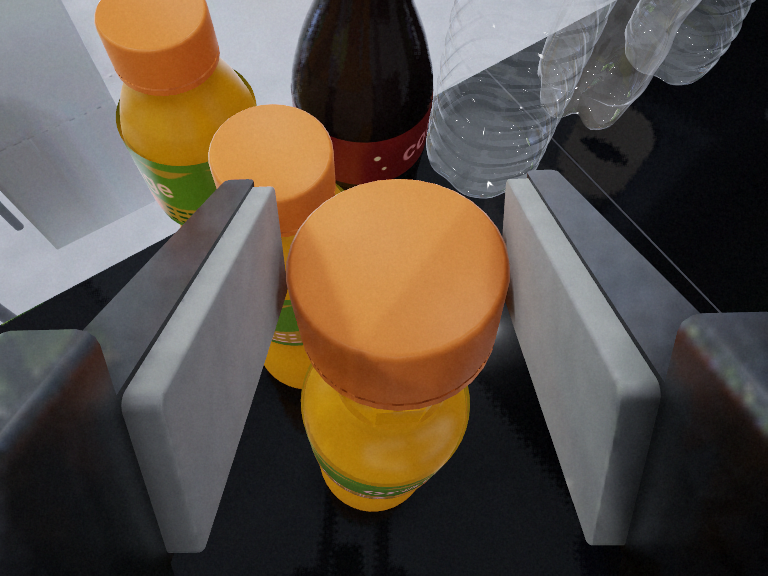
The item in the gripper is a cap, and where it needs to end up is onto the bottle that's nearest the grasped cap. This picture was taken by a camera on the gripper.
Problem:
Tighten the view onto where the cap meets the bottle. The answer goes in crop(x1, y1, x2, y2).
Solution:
crop(190, 166, 600, 576)
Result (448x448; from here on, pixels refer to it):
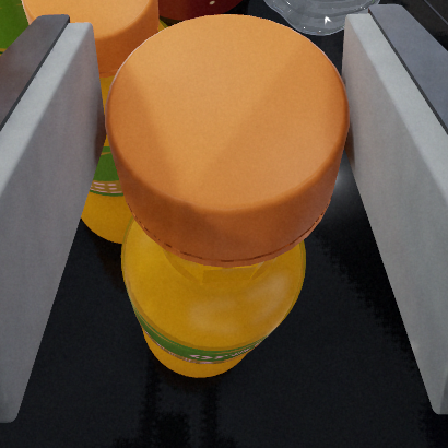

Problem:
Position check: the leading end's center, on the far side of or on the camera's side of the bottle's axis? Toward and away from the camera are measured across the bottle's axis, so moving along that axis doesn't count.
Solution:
camera's side

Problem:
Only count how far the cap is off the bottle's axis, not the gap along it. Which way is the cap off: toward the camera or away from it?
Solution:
Toward the camera, 5.1 mm.

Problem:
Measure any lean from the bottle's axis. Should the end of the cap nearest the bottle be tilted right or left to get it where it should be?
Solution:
left

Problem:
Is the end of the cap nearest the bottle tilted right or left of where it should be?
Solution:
right

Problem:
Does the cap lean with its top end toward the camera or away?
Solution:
away

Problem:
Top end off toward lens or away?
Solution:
away
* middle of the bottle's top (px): (224, 208)
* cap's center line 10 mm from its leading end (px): (227, 132)
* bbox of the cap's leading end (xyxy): [122, 82, 334, 268]
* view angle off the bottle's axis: 18°
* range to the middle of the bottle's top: 13.3 cm
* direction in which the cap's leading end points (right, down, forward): [0.03, 0.53, 0.85]
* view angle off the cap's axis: 29°
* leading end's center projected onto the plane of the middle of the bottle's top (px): (214, 230)
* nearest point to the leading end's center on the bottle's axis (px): (240, 139)
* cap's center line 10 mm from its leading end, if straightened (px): (233, 140)
